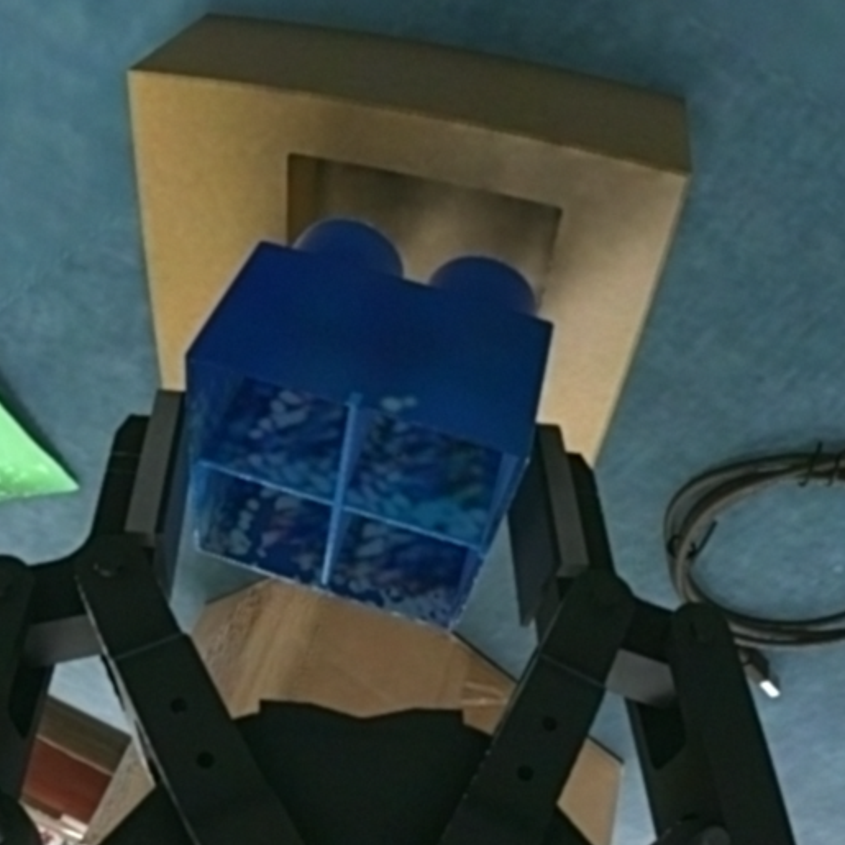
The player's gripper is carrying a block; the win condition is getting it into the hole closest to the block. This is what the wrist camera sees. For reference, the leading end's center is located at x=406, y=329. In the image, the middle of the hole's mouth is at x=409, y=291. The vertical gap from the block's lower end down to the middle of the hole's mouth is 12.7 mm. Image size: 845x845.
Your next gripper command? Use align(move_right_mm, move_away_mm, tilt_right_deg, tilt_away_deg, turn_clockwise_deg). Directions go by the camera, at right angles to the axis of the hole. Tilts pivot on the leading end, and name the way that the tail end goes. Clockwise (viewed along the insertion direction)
align(-3.0, -1.6, -1, -1, -4)
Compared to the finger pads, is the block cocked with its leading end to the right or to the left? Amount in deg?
right, 15.9 deg
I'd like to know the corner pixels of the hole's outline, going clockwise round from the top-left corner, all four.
x=287, y=151, x=564, y=208, x=513, y=415, x=286, y=360
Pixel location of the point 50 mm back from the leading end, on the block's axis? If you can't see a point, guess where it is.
x=347, y=478
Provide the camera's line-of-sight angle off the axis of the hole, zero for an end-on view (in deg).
37.4 deg
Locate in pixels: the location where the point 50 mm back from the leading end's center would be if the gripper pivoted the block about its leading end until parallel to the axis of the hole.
x=346, y=474
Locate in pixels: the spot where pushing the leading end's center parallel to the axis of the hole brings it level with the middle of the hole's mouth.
x=418, y=300
